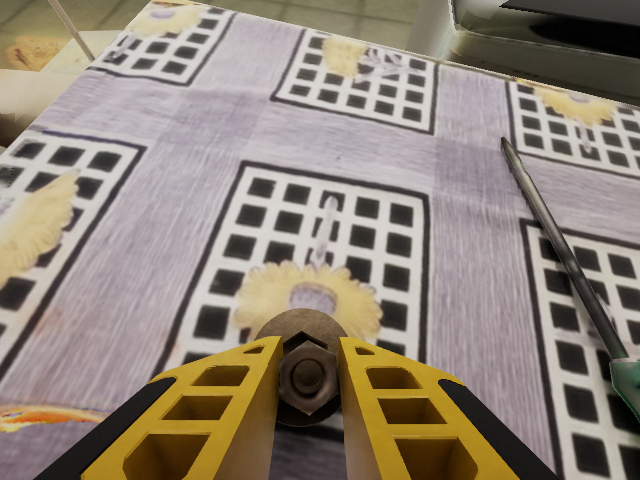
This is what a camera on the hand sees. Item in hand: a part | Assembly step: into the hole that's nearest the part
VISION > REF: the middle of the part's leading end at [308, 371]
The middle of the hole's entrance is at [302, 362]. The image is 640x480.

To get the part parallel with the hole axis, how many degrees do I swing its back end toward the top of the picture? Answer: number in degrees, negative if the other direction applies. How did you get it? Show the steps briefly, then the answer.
Leading end at [308, 371]
10 mm back along its center line: [308, 375]
If it were straight, that would be at [309, 371]
The difference has a component of 4.2 px toward the bottom of the picture
At about 3.48 px/mm, that's 4.2 / 3.48 = 1.2 mm
Its back end leans asin(1.2 / 10) = 7° that way, so its leading end points toward the top of the picture
So: 7
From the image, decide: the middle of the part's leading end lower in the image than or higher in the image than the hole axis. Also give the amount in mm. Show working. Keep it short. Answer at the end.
Leading end at [308, 371], hole at [302, 362]
Gap along the axis ≈ 2.4 mm
Pushed straight in, it lands at [308, 371]
Its miss has a component of 9.0 px toward the bottom of the picture
Scale that way ≈ 3.02 px/mm
Offset = 9.0 / 3.02 = 3.0 mm
So: 3.0 mm lower
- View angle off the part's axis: 7°
